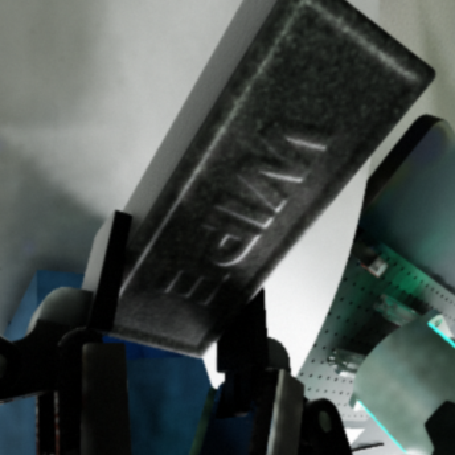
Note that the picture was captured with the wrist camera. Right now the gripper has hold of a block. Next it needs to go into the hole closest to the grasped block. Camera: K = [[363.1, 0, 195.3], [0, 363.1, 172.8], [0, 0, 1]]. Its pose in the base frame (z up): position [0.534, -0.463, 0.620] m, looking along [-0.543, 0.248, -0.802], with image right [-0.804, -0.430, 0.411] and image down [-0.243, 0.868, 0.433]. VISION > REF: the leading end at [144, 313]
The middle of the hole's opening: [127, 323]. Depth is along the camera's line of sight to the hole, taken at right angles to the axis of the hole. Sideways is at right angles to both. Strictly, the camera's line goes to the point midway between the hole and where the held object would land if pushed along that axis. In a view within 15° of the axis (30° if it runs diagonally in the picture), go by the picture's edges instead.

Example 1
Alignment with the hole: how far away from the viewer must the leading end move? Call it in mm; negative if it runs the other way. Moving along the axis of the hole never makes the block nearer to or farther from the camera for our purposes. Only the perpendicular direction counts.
11

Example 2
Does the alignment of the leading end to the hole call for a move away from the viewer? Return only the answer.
yes

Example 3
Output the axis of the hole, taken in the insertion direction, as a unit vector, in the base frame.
[0.00, 0.98, -0.20]

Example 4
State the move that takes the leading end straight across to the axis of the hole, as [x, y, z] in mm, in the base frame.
[-5.0, -2.1, -10.3]

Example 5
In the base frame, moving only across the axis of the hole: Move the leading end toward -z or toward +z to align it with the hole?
-z

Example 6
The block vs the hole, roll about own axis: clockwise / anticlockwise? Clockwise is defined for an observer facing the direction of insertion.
clockwise

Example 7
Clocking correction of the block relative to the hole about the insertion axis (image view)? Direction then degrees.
CCW 14 deg

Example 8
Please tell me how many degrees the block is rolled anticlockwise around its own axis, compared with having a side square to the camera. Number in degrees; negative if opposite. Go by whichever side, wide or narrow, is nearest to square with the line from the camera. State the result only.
28

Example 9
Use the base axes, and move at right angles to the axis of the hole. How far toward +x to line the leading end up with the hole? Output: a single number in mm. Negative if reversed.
-5

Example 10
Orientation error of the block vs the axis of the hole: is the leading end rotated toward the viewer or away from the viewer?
toward

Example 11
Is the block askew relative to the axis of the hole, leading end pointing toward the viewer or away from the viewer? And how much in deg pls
3 degrees toward
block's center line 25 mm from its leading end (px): [174, 269]
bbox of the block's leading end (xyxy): [79, 267, 202, 361]
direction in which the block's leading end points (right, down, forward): [-0.50, 0.79, 0.35]
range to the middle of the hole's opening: 18.0 cm
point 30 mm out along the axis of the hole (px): [157, 280]
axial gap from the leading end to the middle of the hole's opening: 22 mm
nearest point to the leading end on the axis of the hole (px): [149, 291]
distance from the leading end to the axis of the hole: 12 mm
